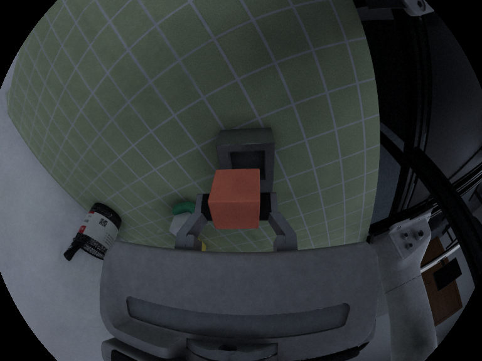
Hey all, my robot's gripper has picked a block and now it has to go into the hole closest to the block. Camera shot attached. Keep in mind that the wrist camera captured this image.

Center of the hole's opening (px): (247, 166)
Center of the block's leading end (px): (238, 184)
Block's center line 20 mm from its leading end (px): (237, 202)
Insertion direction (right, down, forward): [0.03, -0.67, 0.74]
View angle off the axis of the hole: 38°
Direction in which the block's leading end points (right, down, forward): [0.04, -0.69, 0.72]
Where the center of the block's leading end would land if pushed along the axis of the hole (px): (239, 160)
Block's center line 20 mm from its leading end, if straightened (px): (237, 202)
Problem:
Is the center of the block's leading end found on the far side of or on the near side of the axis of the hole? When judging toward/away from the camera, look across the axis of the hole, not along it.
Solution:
Near side
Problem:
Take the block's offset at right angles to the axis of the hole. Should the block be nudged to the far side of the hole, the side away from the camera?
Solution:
Yes
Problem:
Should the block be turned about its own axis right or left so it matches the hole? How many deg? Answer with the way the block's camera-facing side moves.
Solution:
2° left
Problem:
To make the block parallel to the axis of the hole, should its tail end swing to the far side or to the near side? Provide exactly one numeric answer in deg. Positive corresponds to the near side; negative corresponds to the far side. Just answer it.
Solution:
1
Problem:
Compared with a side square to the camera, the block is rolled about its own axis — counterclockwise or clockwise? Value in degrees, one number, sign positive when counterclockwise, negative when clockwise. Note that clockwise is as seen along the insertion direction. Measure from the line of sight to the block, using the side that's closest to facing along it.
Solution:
6
